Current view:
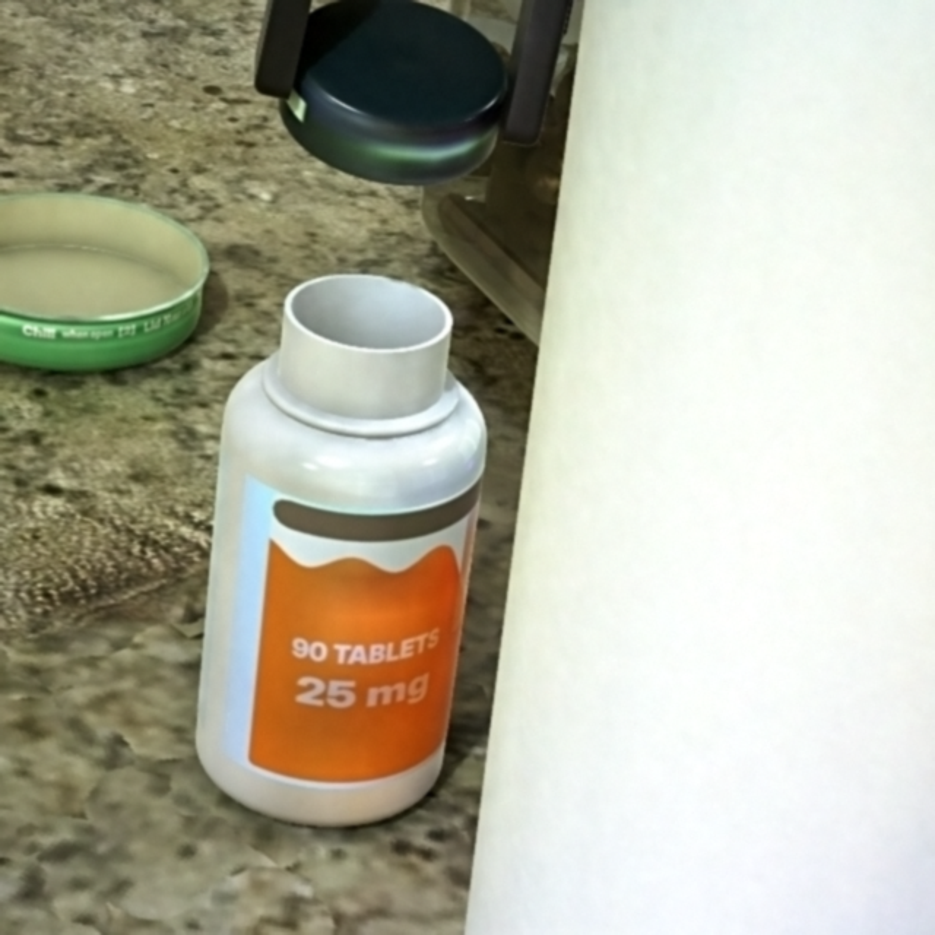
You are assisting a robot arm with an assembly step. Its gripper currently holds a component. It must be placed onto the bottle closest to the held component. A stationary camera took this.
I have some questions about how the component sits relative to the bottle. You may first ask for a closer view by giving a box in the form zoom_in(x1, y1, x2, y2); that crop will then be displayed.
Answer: zoom_in(40, 0, 570, 530)
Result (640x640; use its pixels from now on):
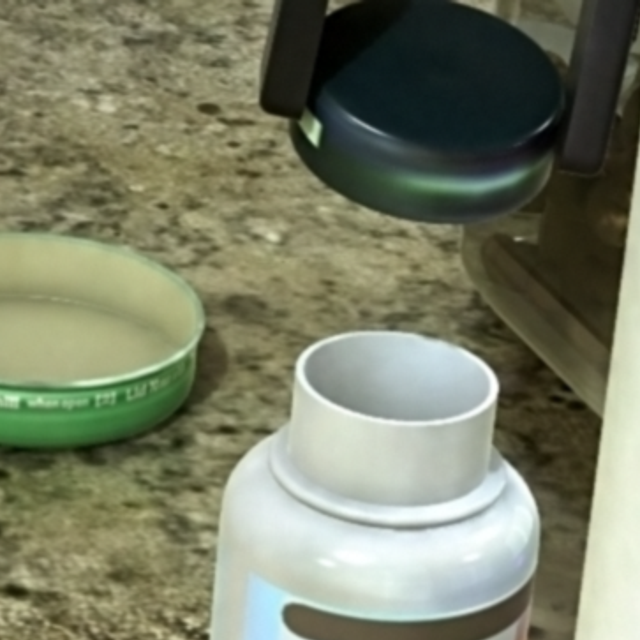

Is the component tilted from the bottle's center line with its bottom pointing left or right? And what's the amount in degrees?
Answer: 4° left

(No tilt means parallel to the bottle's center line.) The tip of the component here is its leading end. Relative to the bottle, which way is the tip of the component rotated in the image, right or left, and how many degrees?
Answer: Left, 4 degrees

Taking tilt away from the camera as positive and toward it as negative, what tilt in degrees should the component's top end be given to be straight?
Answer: +13°

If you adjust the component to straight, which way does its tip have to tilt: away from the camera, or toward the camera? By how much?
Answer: Toward the camera, 13 degrees

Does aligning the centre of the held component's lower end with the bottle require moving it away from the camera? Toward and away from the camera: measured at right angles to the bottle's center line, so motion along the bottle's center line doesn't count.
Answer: No

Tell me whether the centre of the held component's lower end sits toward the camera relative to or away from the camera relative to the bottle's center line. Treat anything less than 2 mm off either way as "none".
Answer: Away
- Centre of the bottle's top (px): [397, 376]
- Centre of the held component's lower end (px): [419, 142]
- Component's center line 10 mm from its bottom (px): [431, 88]
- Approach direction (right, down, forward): [-0.12, 0.86, 0.50]
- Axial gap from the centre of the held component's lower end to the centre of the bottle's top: 38 mm
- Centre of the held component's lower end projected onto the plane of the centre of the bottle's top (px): [394, 367]
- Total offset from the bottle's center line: 3 mm
